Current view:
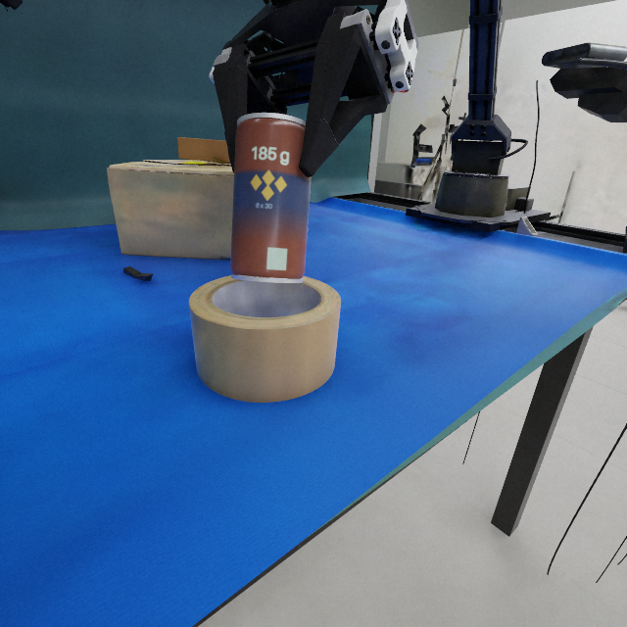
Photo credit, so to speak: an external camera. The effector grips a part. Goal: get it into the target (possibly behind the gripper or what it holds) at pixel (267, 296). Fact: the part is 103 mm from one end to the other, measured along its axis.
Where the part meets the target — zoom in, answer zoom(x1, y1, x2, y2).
zoom(110, 60, 380, 330)
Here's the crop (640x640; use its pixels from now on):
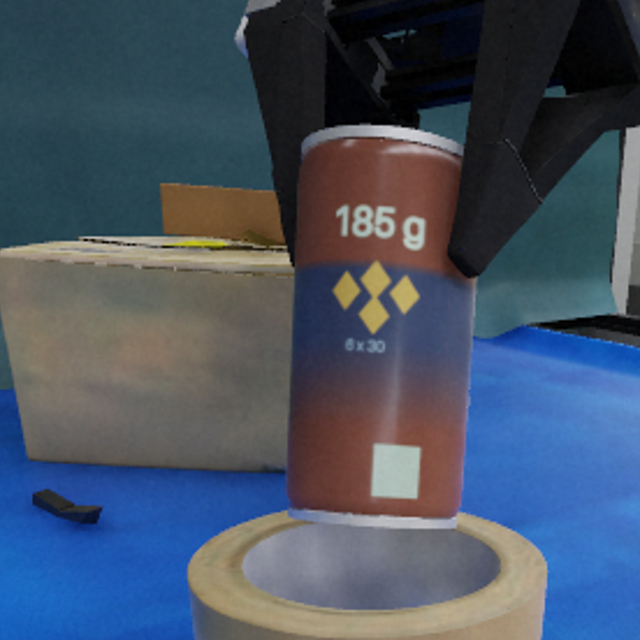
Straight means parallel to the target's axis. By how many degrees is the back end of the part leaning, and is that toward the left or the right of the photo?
3°, toward the right.
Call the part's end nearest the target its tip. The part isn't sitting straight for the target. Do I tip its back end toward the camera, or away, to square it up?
Toward
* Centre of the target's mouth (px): [373, 559]
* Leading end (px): [373, 521]
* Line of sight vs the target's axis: 68 degrees
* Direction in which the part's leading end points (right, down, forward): [-0.07, 0.99, 0.14]
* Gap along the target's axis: 11.9 mm
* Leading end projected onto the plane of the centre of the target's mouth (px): [373, 558]
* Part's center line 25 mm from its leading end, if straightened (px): [372, 439]
